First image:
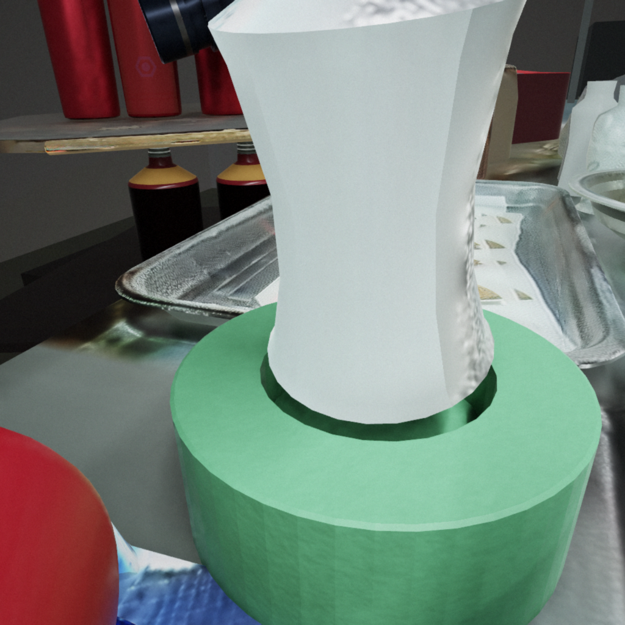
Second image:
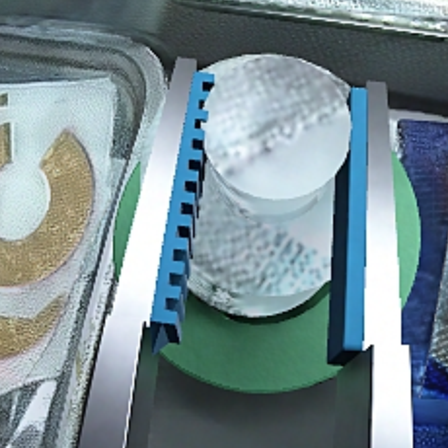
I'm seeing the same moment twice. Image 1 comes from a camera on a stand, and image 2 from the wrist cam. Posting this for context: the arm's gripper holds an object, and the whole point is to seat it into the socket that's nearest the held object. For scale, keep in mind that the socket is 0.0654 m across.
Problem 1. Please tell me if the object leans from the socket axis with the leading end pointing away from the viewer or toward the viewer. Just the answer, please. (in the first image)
Away

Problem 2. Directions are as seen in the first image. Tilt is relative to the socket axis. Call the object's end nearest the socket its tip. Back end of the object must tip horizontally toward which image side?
Right

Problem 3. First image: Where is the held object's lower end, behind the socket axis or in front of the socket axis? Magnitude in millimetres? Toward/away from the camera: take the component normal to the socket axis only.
Behind, 0.1 mm

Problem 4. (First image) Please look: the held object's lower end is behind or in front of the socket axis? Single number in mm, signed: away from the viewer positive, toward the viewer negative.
0.1

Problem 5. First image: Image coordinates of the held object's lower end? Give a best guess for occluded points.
[377, 336]

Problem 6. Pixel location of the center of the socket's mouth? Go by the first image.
[375, 365]

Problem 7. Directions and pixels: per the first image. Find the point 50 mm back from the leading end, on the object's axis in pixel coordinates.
[369, 160]

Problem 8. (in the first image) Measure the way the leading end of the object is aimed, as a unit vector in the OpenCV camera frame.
[0.11, 0.79, 0.61]

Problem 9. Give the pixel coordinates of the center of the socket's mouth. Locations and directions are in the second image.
[259, 233]

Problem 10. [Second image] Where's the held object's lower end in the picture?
[254, 227]

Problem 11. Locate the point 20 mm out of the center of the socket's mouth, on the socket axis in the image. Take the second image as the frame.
[248, 220]

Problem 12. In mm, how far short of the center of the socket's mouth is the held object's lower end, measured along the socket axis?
9.3 mm

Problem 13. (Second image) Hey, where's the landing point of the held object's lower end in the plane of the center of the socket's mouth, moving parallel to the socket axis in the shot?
[259, 233]

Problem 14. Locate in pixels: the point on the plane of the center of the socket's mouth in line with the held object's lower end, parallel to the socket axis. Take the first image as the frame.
[376, 365]

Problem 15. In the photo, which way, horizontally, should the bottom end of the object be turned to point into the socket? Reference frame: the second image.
Right

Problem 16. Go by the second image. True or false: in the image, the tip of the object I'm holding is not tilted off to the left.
False

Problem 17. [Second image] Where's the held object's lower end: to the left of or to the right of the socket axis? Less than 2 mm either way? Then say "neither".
neither
